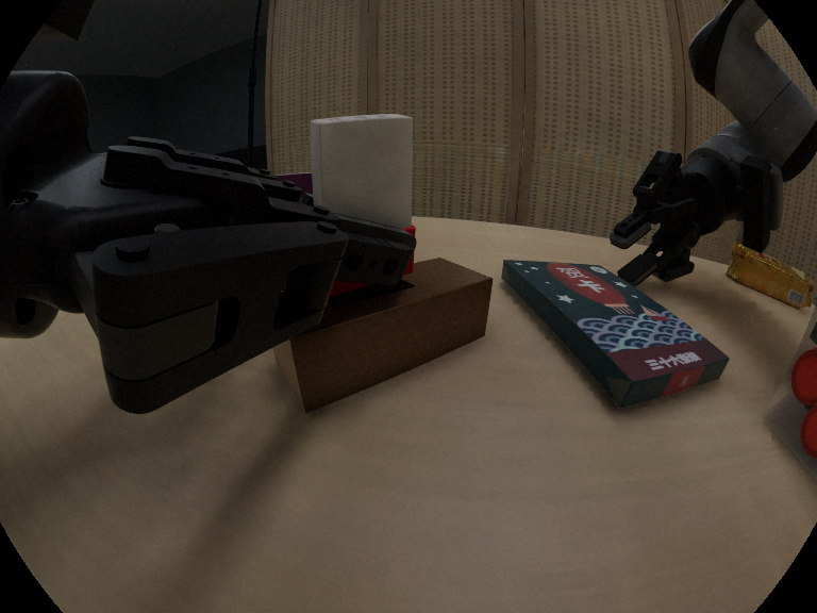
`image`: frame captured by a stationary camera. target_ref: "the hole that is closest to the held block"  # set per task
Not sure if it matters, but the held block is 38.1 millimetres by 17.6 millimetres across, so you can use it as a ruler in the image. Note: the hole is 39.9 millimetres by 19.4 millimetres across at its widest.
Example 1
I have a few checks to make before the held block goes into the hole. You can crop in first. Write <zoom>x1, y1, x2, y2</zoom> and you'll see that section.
<zoom>230, 120, 540, 430</zoom>
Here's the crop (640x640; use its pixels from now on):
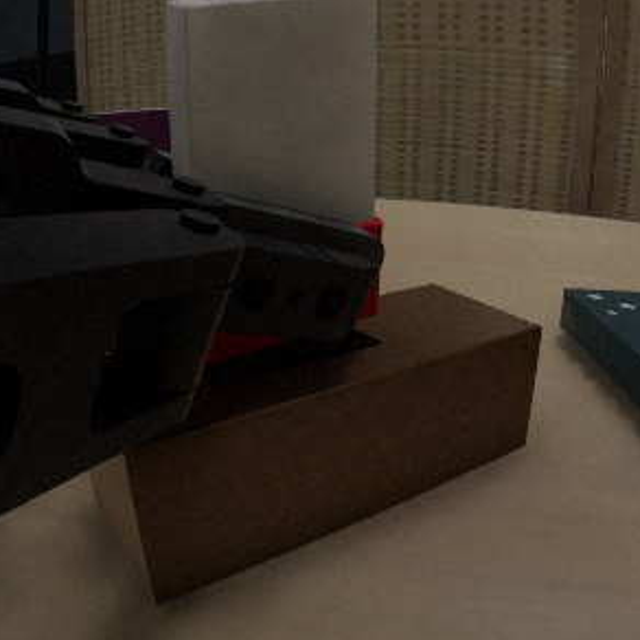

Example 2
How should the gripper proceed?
Tilt the held block's rear end 14° away from the camera, pivoting on its lower end. Roll it 7° counterclockwise, as seen from its rear end. Shift the held block 1.1 mm toward the camera. Then slide it straight in.

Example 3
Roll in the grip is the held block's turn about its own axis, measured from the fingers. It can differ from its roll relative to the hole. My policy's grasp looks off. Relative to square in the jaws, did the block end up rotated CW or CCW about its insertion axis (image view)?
CW

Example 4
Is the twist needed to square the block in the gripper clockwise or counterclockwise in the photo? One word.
counterclockwise
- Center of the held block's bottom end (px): (279, 316)
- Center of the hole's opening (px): (281, 349)
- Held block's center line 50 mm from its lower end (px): (272, 79)
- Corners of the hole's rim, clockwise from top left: (177, 355), (333, 317), (383, 343), (215, 390)
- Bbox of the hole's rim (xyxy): [177, 317, 383, 390]
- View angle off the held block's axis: 56°
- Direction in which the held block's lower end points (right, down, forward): [-0.04, 0.77, 0.64]
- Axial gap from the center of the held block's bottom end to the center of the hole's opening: 6.9 mm
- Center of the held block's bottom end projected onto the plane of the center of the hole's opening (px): (280, 347)
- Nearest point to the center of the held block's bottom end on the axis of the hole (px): (280, 318)
